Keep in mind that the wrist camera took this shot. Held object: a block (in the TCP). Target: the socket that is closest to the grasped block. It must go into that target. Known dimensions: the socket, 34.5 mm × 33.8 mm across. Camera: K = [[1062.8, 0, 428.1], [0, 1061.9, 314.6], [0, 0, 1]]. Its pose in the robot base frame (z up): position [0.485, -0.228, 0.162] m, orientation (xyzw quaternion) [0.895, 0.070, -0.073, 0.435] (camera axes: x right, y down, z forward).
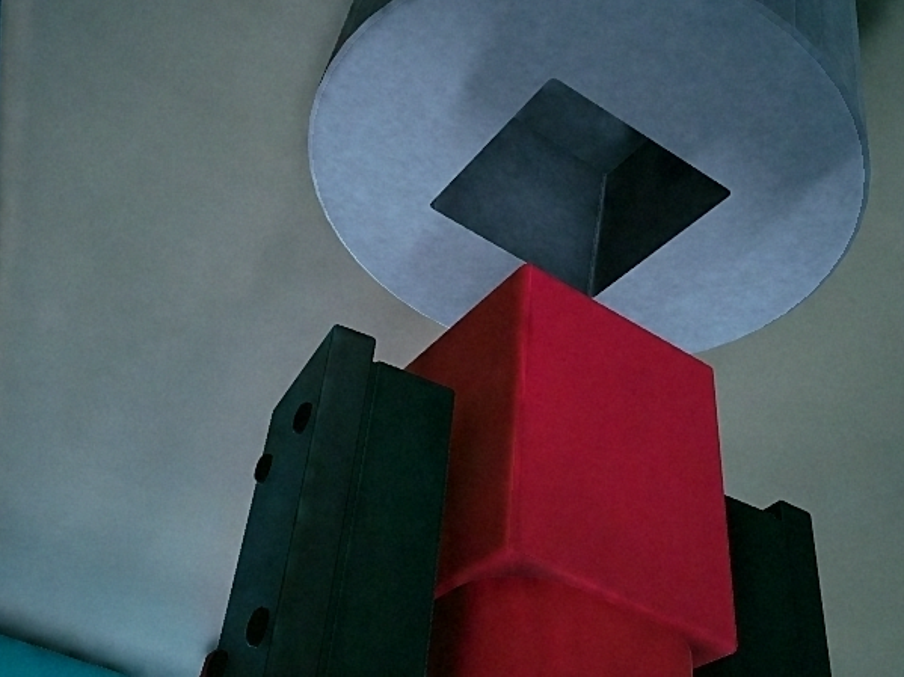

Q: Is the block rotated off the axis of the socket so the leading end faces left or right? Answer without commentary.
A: left
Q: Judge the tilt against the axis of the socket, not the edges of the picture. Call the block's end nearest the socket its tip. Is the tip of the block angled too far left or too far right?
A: Too far left
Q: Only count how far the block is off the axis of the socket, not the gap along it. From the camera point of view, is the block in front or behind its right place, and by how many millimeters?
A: In front, 2 mm
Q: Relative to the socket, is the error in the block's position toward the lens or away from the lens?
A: Toward the lens
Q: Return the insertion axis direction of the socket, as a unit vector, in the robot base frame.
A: [0.00, 0.00, -1.00]
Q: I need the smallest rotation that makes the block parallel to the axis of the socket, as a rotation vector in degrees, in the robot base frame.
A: [3, -5, 0]
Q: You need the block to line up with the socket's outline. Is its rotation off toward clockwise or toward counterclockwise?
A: It's off toward clockwise.
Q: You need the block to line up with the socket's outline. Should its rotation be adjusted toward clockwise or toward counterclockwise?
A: It should be adjusted toward counterclockwise.
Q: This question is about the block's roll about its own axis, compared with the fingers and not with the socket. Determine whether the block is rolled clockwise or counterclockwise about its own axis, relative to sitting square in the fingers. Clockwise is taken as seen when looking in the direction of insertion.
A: clockwise
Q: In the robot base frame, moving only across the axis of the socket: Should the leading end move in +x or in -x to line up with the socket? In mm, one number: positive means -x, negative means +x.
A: 0
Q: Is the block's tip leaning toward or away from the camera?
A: It's leaning away from the camera.
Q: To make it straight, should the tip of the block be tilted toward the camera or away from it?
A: The tip should be tilted 2.9° toward the camera.
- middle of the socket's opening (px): (573, 199)
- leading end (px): (545, 376)
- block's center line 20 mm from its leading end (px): (539, 504)
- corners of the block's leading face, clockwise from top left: (385, 383), (526, 259), (716, 368), (560, 468)
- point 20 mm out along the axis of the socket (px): (558, 296)
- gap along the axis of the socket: 36 mm
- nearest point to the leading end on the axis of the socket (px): (544, 386)
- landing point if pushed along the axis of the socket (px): (574, 188)
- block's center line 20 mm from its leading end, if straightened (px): (524, 506)
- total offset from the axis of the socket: 2 mm
